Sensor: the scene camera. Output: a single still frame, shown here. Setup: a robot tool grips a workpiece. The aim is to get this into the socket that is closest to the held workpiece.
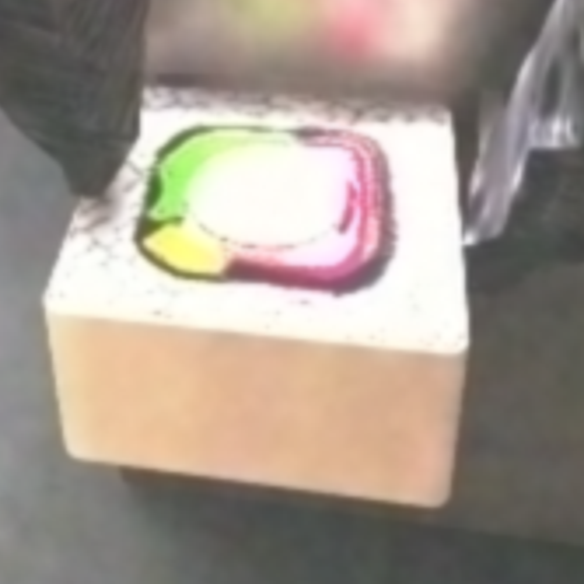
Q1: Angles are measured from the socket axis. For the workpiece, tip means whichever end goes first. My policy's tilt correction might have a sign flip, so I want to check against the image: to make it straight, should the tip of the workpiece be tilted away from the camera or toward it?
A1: The tip should be tilted toward the camera.
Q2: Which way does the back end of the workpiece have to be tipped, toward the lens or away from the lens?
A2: Away from the lens
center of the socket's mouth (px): (323, 156)
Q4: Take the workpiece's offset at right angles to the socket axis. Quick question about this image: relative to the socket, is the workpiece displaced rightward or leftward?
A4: It's displaced leftward.
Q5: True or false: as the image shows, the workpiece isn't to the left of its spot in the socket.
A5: False
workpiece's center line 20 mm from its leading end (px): (263, 284)
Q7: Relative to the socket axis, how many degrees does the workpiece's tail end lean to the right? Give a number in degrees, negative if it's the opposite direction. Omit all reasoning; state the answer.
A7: 0
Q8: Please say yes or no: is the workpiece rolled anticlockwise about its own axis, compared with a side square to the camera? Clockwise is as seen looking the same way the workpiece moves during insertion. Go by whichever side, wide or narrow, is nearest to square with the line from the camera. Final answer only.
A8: yes
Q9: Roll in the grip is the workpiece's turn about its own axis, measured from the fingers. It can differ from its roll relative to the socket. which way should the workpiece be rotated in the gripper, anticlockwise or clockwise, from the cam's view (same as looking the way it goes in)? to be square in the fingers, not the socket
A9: clockwise
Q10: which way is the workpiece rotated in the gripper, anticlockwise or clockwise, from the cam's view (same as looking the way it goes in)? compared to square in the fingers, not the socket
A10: anticlockwise
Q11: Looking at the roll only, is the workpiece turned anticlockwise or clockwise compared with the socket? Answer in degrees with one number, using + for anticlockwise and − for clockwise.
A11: -1
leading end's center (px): (281, 165)
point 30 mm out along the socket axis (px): (304, 357)
